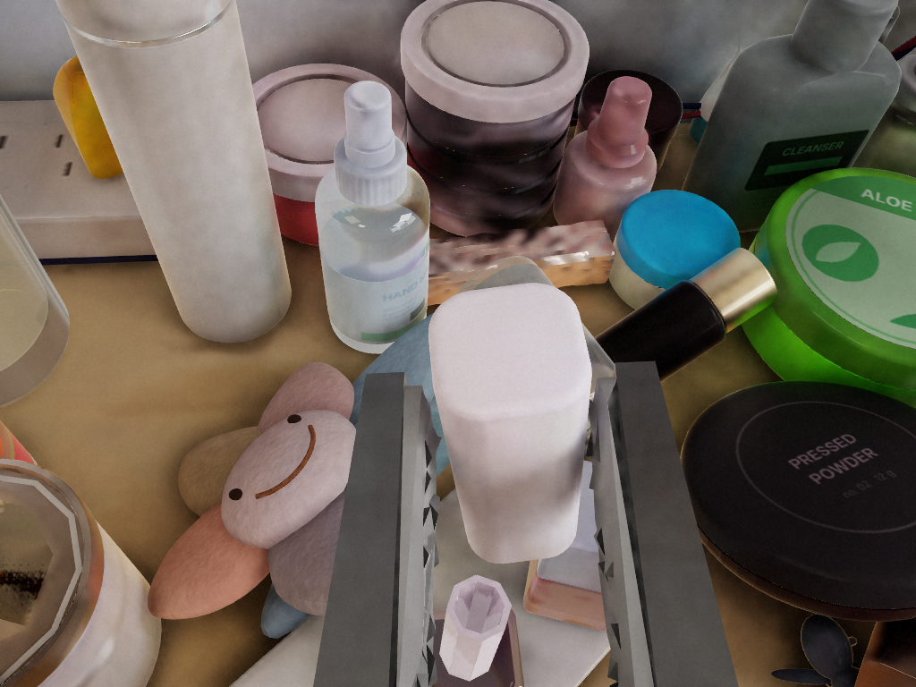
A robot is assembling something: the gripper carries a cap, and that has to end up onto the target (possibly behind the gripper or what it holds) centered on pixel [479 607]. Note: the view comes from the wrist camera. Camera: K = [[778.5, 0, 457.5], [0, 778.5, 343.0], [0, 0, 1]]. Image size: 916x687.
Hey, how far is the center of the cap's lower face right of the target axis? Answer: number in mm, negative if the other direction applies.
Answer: 2.0

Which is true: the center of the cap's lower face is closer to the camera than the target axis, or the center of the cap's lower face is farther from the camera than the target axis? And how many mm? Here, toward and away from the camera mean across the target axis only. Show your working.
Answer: Lower end at [518, 508], target at [479, 607]
Gap along the axis ≈ 64.6 mm
Pushed straight on, it lands at [483, 627]
Its miss has a component of 17.9 px closer to the camera
Scale that way ≈ 4.65 px/mm
Offset = 17.9 / 4.65 = 3.8 mm
Answer: Closer, 3.8 mm

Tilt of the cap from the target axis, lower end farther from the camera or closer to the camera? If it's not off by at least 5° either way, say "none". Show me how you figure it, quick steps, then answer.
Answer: Lower end at [518, 508]
30 mm back along its center line: [511, 408]
If it were straight, that would be at [549, 406]
The difference has a component of 10.9 px closer to the camera
At about 7.36 px/mm, that's 10.9 / 7.36 = 1.5 mm
Its top leans asin(1.5 / 30) = 3° that way, so its lower end points farther from the camera
Answer: none

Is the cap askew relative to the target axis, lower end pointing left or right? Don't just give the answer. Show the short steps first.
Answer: Lower end at [518, 508]
30 mm back along its center line: [511, 408]
If it were straight, that would be at [549, 406]
The difference has a component of 35.3 px left
At about 8.65 px/mm, that's 35.3 / 8.65 = 4.1 mm
Its top leans asin(4.1 / 30) = 8° that way, so its lower end points right
Answer: Right

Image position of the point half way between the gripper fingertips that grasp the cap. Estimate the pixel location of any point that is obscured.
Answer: [510, 410]

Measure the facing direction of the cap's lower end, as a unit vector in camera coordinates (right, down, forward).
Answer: [0.09, 0.56, 0.82]
